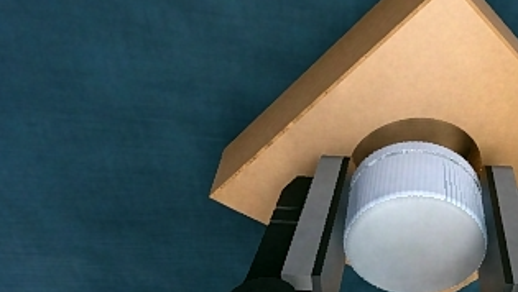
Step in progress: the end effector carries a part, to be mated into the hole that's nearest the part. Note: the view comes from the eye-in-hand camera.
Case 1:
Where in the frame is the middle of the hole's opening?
(415, 171)
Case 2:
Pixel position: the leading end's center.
(415, 195)
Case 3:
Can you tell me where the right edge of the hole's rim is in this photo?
(481, 162)
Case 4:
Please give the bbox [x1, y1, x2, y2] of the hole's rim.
[347, 117, 481, 215]
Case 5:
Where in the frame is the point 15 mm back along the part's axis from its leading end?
(413, 238)
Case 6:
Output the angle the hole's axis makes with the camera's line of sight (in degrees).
44°
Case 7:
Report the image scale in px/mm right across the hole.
4.0
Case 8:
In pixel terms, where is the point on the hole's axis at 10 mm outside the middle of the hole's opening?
(419, 200)
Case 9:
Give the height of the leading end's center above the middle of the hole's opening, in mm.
6 mm
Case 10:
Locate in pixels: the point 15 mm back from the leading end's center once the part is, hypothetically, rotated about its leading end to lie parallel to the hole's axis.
(422, 244)
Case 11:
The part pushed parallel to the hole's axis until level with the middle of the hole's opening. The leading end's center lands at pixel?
(413, 177)
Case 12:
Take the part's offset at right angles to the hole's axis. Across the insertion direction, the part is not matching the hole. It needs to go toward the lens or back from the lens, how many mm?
Toward the lens, 2 mm.
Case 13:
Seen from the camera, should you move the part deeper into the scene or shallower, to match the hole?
Shallower
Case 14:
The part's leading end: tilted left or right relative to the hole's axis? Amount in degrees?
right, 6°
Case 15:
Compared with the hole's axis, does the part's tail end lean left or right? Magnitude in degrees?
left, 6°
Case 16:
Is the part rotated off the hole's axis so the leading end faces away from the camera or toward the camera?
away
